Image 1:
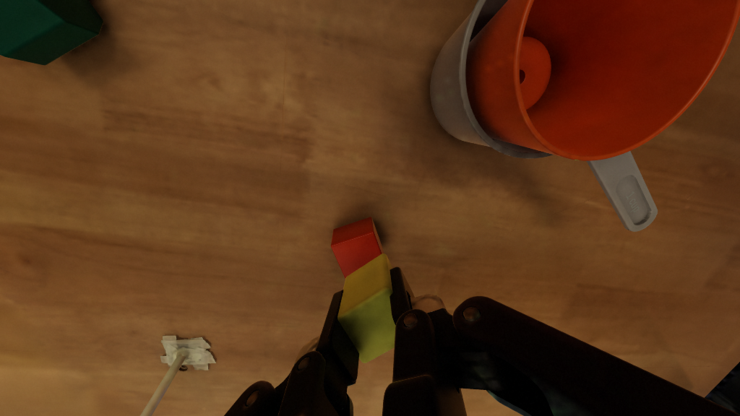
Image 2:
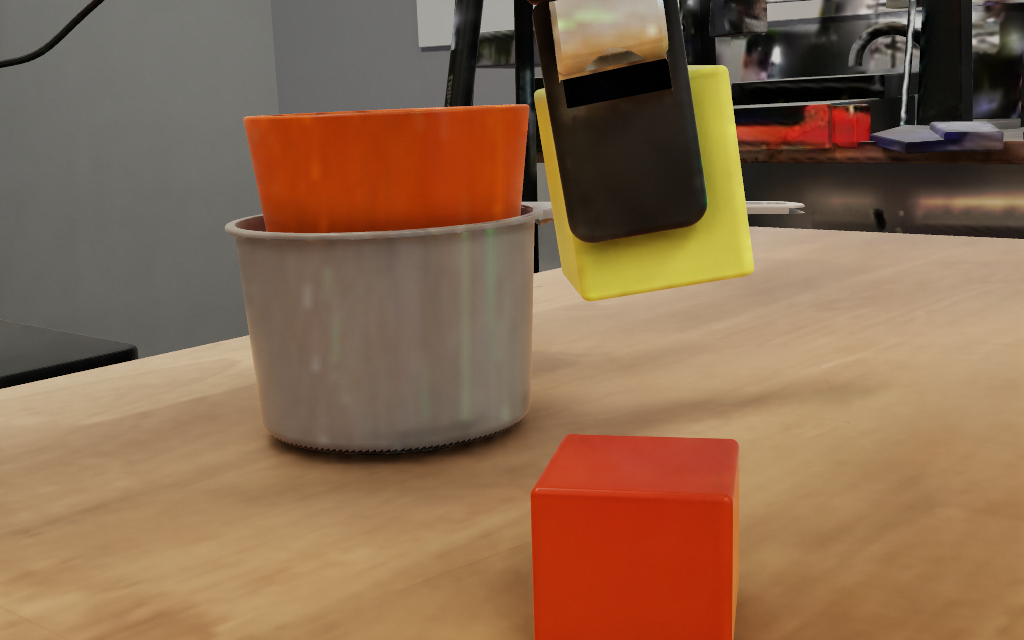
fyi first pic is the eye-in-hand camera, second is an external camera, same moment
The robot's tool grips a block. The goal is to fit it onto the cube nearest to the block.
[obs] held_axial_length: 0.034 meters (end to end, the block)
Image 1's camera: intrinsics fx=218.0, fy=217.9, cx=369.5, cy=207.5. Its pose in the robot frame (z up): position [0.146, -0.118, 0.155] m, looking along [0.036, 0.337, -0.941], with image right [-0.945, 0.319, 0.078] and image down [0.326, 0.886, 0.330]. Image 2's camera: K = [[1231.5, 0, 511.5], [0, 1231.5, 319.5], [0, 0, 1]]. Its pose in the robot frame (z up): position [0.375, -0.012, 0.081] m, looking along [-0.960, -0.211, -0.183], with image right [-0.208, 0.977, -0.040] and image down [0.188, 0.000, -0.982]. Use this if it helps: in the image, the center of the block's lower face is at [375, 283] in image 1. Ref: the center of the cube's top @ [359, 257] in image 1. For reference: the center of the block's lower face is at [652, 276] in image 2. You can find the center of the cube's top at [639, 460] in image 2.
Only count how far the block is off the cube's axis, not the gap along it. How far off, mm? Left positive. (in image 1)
-8.4 mm

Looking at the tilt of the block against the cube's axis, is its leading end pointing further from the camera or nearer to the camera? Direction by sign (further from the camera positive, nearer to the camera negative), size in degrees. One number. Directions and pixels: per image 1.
6
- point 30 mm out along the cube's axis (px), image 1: [361, 284]
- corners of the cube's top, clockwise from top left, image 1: [329, 246], [373, 231], [387, 267], [346, 281]
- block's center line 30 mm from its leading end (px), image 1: [375, 321]
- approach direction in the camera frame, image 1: [-0.08, -0.33, 0.94]
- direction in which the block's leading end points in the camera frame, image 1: [0.01, -0.24, 0.97]
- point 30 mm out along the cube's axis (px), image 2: [636, 288]
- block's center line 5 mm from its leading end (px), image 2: [648, 248]
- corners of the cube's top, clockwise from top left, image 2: [562, 432], [738, 436], [732, 494], [528, 488]
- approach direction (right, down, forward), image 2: [0.04, 0.98, 0.18]
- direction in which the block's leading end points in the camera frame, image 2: [0.16, 0.96, 0.21]
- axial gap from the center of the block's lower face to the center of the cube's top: 30.8 mm
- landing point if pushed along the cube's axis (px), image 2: [656, 447]
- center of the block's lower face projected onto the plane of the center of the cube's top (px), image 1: [370, 256]

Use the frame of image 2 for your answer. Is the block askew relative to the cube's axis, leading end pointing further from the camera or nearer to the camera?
further

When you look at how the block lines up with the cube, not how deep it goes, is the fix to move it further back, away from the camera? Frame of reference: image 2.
No
